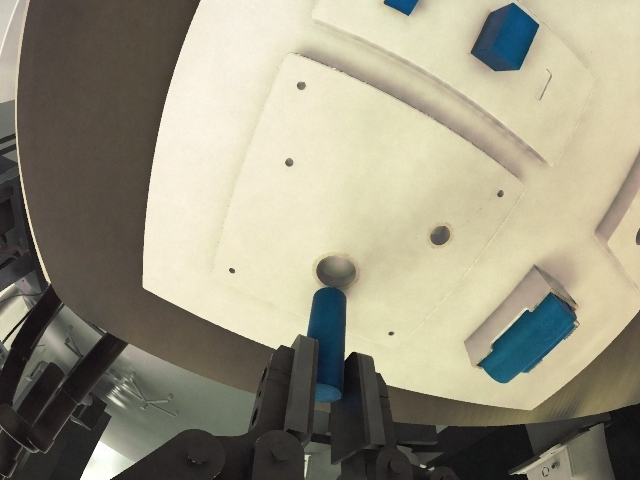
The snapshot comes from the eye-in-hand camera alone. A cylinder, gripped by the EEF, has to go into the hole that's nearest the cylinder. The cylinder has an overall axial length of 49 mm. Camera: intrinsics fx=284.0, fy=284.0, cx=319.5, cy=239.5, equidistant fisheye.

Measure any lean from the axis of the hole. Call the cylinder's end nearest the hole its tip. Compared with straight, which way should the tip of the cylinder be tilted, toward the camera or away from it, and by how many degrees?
Away from the camera, 2°

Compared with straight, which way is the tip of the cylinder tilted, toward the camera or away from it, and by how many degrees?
Toward the camera, 2°

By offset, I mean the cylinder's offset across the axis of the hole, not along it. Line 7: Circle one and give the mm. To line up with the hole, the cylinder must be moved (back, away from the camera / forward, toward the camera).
Forward, toward the camera, 11.6 mm

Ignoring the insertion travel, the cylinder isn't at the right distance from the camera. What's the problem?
It's too far from the camera.

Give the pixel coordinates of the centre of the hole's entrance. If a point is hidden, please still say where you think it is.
[336, 272]

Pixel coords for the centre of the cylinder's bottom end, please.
[329, 299]

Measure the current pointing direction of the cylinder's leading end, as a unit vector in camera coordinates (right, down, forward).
[0.09, -0.51, 0.85]

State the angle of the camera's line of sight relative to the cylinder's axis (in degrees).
43

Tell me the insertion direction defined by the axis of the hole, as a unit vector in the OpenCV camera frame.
[0.10, -0.49, 0.87]

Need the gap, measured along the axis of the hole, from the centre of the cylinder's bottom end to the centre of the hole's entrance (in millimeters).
5.7

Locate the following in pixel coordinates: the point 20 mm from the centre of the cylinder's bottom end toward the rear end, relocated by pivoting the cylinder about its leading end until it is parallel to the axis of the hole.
[326, 330]

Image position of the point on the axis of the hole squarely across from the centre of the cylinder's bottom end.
[335, 279]

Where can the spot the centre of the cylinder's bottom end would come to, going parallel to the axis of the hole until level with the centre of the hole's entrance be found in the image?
[330, 291]

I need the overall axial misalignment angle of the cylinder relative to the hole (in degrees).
2

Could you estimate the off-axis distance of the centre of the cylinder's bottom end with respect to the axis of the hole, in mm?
11.7
